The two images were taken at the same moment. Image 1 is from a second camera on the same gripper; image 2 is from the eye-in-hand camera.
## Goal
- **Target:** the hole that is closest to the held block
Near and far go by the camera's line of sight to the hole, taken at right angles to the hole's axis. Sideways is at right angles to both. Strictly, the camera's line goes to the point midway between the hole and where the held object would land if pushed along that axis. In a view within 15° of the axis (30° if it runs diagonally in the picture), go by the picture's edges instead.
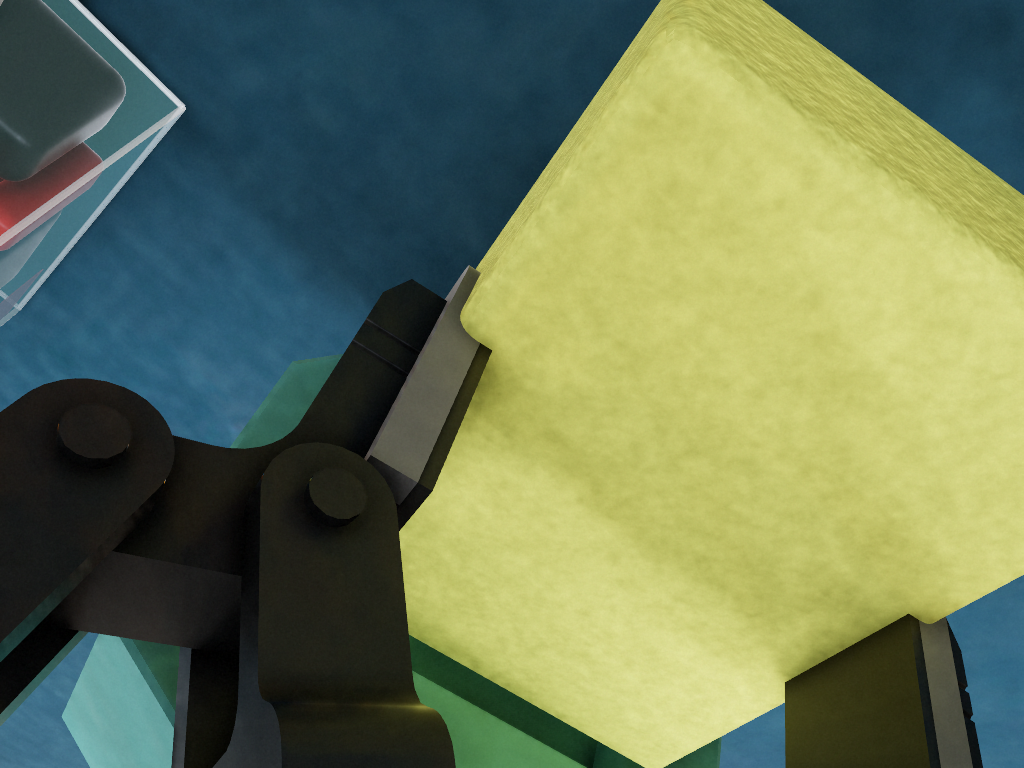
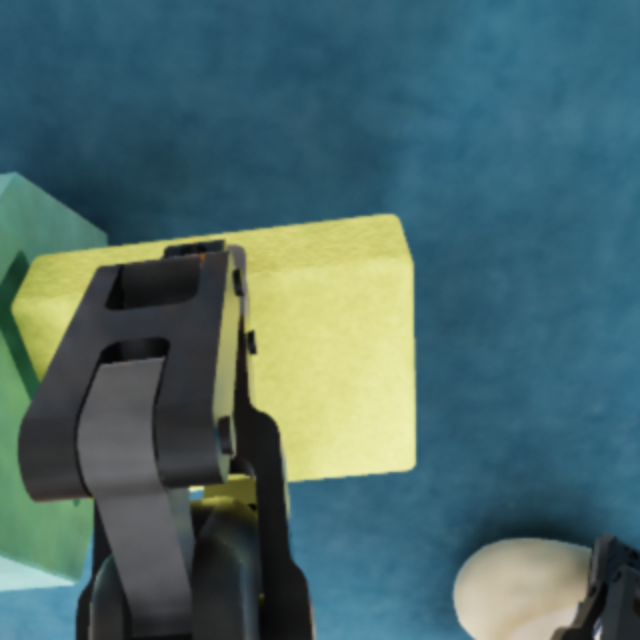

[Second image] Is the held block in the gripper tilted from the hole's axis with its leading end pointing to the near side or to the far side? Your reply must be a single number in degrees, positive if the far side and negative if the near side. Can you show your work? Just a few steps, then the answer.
If it were straight, the held block would be seen about 70° from end-on
It's seen about 70° from end-on
Its rear end leans 70 - 70 = 0°
So: 0

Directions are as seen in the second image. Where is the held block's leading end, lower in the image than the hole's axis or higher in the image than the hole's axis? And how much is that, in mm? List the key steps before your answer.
Leading end at (59, 385), hole at (50, 385)
Gap along the axis ≈ 1.6 mm
Pushed straight in, it lands at (53, 385)
Its miss has a component of 1.0 px toward the bottom of the picture
Scale that way ≈ 3.56 px/mm
Offset = 1.0 / 3.56 = 0.3 mm
So: lower, 0.3 mm

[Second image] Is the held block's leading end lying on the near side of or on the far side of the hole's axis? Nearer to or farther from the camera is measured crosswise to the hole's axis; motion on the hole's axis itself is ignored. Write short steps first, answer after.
The second image: leading end at (59, 385), hole at (50, 385)
The first image: leading end at (496, 612), hole at (481, 620)
Let g be the gap along the axis, d the offset away from the second image's camera, and s the offset downward in the second image
s ≈ 0.3 mm
In the second image it looks 2.4 mm out along the axis: 0.93 g + 0.36 d = 2.4
In the first image it looks 2.8 mm out along the axis: 0.61 g + 0.77 d - 0.17 s = 2.8
Solving: g = 1.7 mm, d = 2.4 mm
So: far side
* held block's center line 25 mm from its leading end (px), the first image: (575, 541)
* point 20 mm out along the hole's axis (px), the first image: (540, 565)
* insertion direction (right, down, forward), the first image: [-0.48, 0.59, 0.65]
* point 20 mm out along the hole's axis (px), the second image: (120, 377)
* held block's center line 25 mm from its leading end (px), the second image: (146, 375)
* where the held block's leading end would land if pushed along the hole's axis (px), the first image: (491, 616)
